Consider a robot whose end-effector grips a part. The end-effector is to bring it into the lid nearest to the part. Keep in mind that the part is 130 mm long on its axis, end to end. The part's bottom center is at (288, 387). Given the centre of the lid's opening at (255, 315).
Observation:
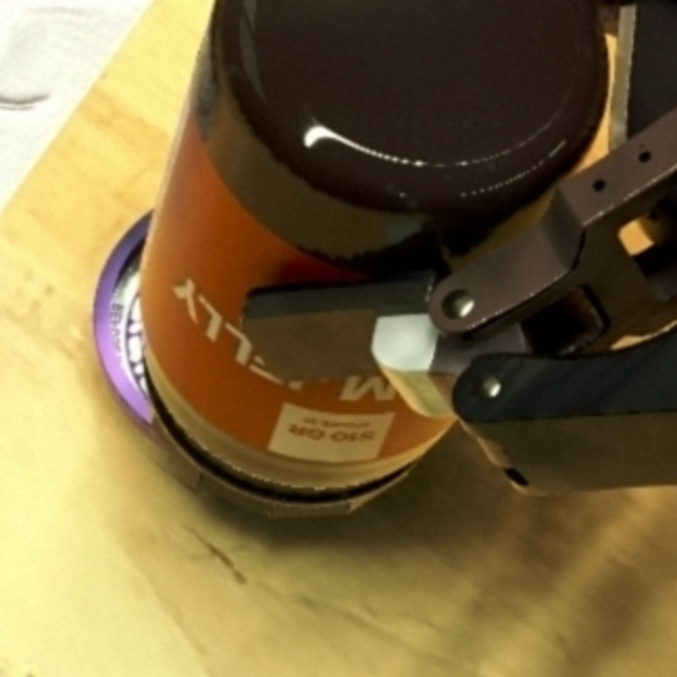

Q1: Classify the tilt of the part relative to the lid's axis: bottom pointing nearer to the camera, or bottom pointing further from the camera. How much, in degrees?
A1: Nearer, 2°

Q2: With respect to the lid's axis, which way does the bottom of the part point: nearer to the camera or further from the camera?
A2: Nearer

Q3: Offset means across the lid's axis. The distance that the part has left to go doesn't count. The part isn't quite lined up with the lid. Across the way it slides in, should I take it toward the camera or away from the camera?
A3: away

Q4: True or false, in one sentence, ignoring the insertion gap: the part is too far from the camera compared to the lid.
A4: False, it is not too far from the camera.

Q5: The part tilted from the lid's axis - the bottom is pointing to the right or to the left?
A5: Left

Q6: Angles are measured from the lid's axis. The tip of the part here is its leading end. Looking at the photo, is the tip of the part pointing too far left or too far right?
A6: It's pointing too far left.

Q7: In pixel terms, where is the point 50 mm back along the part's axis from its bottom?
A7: (335, 260)

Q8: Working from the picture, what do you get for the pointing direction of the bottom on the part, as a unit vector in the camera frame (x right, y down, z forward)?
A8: [-0.22, 0.57, 0.80]

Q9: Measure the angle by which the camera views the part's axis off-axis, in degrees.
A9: 31°

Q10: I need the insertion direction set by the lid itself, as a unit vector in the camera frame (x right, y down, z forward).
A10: [-0.08, 0.56, 0.83]

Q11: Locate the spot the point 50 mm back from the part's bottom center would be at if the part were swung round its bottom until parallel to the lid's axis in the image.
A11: (298, 263)

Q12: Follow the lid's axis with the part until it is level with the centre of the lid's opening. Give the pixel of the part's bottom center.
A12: (287, 401)

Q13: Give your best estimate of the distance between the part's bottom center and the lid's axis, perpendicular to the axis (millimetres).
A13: 20.7 mm
